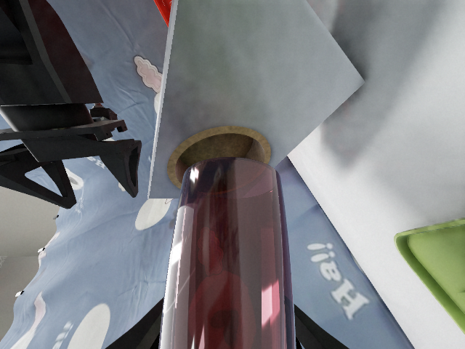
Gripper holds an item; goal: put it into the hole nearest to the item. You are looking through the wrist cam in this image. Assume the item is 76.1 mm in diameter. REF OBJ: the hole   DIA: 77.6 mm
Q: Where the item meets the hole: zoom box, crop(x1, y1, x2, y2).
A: crop(140, 59, 430, 349)
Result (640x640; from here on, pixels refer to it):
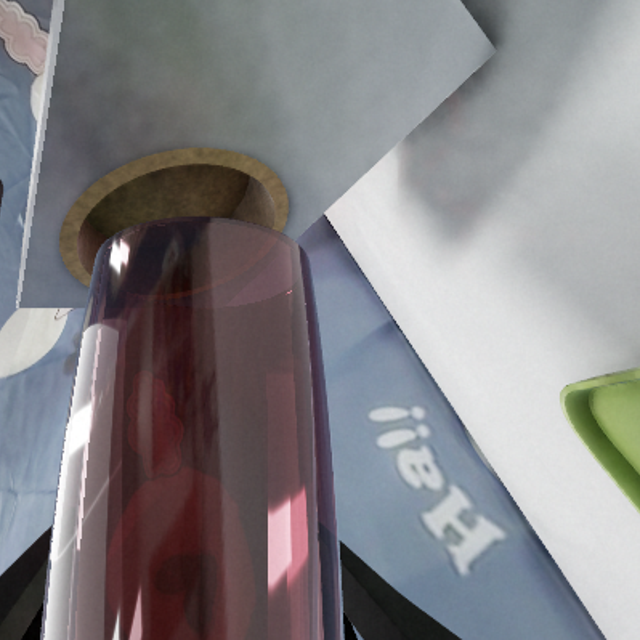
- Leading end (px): [202, 276]
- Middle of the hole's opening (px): [182, 245]
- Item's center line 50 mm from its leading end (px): [198, 432]
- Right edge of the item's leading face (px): [307, 274]
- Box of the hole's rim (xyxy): [77, 163, 274, 294]
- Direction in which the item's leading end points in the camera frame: [0.02, -0.88, 0.48]
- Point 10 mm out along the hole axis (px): [188, 265]
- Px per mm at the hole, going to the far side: 1.5
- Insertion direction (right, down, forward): [-0.25, -0.80, 0.55]
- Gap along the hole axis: 16 mm
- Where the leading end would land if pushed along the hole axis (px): [192, 243]
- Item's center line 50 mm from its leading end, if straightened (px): [247, 425]
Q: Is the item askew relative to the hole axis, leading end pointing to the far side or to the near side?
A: Near side
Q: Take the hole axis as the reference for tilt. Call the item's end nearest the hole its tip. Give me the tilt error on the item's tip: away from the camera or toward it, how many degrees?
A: Toward the camera, 4°
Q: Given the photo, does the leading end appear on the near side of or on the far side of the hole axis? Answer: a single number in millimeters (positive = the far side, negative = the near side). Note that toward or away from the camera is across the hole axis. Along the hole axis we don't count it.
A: 1
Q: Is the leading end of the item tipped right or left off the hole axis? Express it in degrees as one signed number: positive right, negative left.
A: 17
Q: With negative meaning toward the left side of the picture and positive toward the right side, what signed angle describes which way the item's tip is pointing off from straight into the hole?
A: +17°
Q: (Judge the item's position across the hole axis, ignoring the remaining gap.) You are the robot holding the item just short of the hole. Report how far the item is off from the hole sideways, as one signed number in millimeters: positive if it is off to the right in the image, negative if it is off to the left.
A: +4 mm
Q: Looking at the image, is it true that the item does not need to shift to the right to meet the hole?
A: Yes
